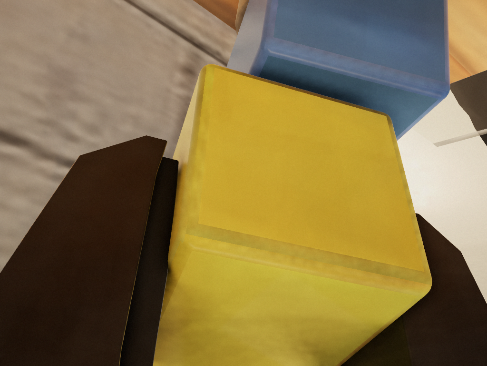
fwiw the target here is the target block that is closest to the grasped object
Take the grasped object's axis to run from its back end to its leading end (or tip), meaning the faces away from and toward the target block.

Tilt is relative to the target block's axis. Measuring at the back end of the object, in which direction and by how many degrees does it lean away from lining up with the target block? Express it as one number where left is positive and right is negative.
-6°

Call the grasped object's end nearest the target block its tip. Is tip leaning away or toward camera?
away

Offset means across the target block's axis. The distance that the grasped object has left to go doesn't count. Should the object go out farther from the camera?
Yes

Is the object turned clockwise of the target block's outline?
Yes.

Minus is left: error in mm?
-9.0 mm
